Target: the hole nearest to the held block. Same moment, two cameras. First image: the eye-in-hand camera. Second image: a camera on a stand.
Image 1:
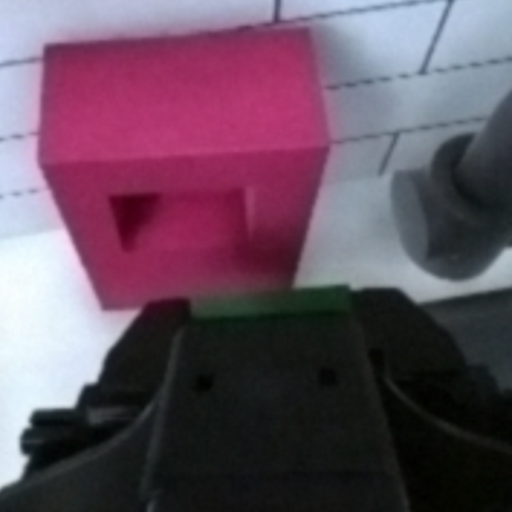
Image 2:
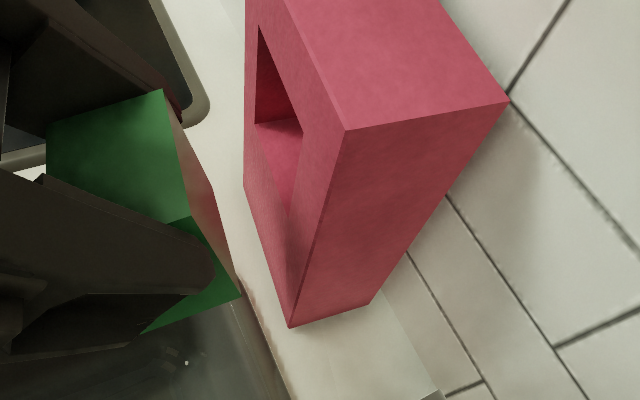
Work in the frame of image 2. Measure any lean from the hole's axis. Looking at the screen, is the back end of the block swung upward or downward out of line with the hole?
downward
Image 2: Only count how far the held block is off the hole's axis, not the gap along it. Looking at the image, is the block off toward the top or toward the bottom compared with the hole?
It's off toward the bottom of the image.
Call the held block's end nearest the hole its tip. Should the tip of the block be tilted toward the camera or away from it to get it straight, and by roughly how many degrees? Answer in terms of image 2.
Away from the camera, 10°
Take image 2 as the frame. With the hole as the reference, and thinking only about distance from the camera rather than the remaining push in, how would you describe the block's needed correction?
Further from the camera
